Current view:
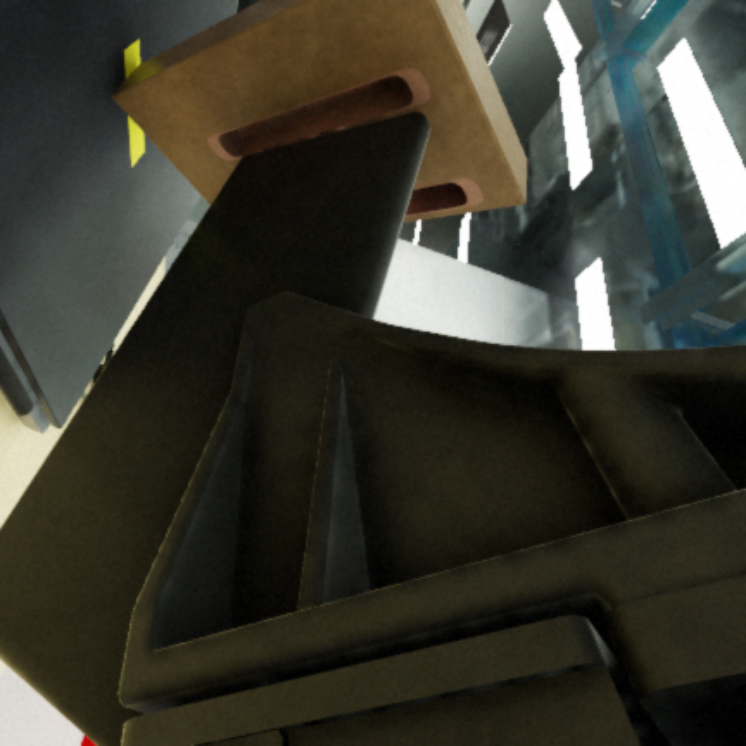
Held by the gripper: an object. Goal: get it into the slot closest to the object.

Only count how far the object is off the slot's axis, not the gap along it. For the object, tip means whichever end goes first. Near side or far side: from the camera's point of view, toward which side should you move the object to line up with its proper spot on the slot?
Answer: Near side
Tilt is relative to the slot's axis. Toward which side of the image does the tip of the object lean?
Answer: Right
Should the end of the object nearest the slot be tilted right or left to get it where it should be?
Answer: left
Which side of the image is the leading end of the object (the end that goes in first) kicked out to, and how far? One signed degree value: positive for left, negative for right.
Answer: -3.6°
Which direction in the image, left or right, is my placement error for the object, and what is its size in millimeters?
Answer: Right, 11 mm
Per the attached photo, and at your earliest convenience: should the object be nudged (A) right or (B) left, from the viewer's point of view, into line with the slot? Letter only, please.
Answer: B
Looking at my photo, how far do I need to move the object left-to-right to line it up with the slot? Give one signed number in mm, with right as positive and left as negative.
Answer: -11 mm
